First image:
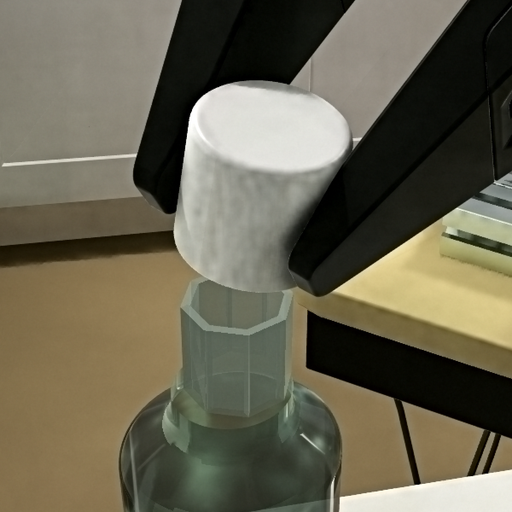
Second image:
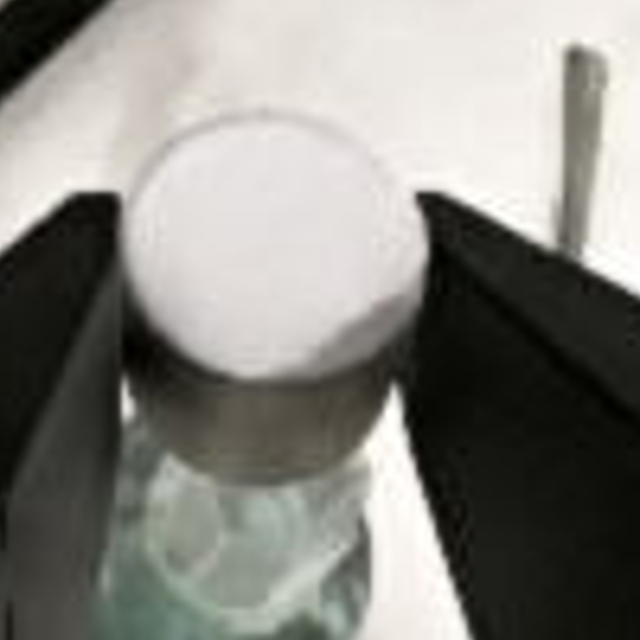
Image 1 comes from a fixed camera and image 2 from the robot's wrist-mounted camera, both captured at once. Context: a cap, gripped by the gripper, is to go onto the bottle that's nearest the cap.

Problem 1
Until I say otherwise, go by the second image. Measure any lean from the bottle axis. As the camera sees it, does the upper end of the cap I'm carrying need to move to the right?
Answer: Yes

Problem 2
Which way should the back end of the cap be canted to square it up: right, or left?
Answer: It should be canted right.

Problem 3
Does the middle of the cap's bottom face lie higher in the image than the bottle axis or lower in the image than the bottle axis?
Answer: Higher

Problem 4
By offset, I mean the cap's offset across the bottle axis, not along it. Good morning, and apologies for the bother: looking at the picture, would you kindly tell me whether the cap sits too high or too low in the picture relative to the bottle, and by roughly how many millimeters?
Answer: Too high, by 4.2 mm

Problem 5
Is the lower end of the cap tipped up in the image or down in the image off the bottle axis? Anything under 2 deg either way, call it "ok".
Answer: ok

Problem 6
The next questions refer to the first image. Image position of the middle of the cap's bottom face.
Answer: x=252, y=239

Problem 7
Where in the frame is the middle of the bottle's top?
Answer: x=237, y=299

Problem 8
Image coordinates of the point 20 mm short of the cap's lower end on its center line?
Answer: x=272, y=130

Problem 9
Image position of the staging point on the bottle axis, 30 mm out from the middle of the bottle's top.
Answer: x=236, y=137

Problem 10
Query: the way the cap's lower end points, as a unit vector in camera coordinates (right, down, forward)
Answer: [-0.23, 0.75, 0.62]

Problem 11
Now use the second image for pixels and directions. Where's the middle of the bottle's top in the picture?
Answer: x=282, y=471

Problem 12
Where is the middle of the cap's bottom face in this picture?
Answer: x=256, y=355

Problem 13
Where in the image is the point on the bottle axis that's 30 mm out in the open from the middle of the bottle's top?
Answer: x=376, y=342

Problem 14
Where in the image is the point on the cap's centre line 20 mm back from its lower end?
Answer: x=272, y=243

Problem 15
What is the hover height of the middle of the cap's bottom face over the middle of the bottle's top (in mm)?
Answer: 16.7 mm

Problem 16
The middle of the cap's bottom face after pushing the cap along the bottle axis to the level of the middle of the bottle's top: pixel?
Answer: x=218, y=425

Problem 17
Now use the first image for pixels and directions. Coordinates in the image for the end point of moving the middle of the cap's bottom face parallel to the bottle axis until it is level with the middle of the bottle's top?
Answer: x=252, y=327

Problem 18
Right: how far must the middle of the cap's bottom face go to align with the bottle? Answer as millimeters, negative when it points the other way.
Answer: -2.4

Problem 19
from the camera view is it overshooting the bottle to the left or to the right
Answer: to the right
